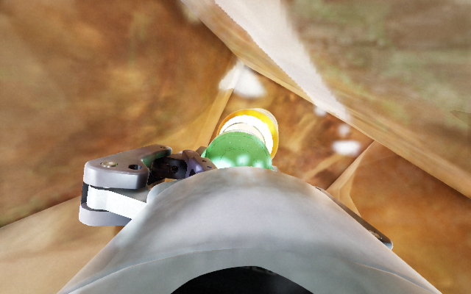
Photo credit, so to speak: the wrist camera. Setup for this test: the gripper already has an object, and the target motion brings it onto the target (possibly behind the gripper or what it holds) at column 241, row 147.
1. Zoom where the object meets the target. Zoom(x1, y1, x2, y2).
zoom(180, 90, 290, 200)
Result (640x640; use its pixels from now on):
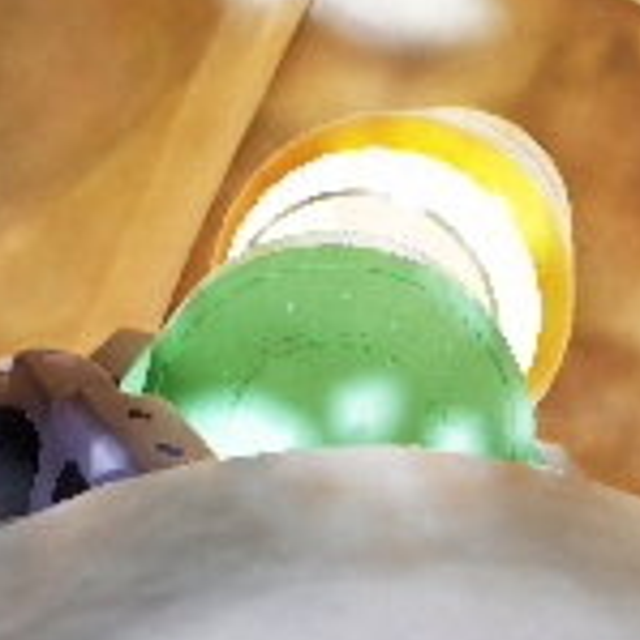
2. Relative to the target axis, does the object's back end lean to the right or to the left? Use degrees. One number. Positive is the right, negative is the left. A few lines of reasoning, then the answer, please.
Leading end at (332, 411)
10 mm back along its center line: (332, 429)
If it were straight, that would be at (319, 427)
The difference has a component of 12.5 px to the right
At about 5.41 px/mm, that's 12.5 / 5.41 = 2.3 mm
Its back end leans asin(2.3 / 10) = 13° that way, so its leading end points to the left
Final answer: 13
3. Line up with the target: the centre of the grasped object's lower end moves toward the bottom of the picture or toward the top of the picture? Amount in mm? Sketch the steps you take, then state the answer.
Leading end at (332, 411), target at (355, 332)
Gap along the axis ≈ 21.9 mm
Pushed straight on, it lands at (356, 381)
Its miss has a component of 48.1 px toward the bottom of the picture
Scale that way ≈ 4.58 px/mm
Offset = 48.1 / 4.58 = 10.5 mm
Final answer: up, 10.5 mm
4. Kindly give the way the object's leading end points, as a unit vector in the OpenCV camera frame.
[0.01, -0.24, 0.97]
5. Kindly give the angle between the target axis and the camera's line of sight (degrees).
18°
